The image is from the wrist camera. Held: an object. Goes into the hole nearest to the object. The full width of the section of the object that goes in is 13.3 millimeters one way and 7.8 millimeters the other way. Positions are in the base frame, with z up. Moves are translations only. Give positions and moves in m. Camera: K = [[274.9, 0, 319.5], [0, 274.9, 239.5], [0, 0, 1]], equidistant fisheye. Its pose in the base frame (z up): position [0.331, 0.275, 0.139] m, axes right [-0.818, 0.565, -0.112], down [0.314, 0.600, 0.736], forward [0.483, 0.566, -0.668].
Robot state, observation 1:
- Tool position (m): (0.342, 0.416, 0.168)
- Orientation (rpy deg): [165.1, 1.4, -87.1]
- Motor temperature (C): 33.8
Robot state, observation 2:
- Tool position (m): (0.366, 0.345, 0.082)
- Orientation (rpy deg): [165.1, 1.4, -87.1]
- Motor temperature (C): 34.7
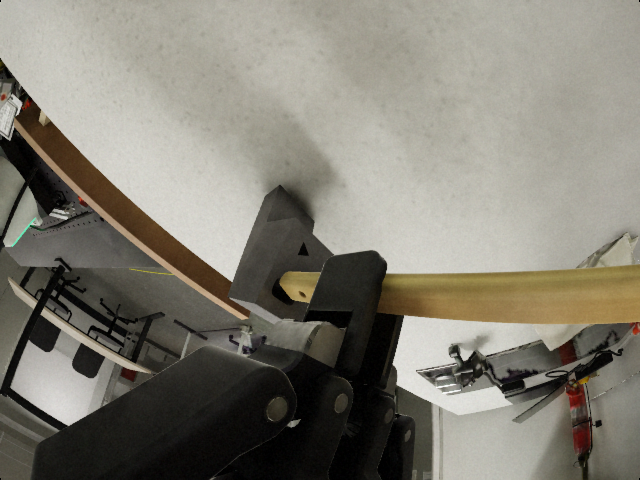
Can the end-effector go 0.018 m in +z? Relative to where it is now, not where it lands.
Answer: (0.000, 0.000, 0.018)
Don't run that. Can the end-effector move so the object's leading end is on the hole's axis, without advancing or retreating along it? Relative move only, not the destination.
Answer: (0.001, 0.001, 0.003)
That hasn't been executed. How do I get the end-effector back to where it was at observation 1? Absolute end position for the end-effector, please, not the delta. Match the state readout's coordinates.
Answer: (0.342, 0.416, 0.168)
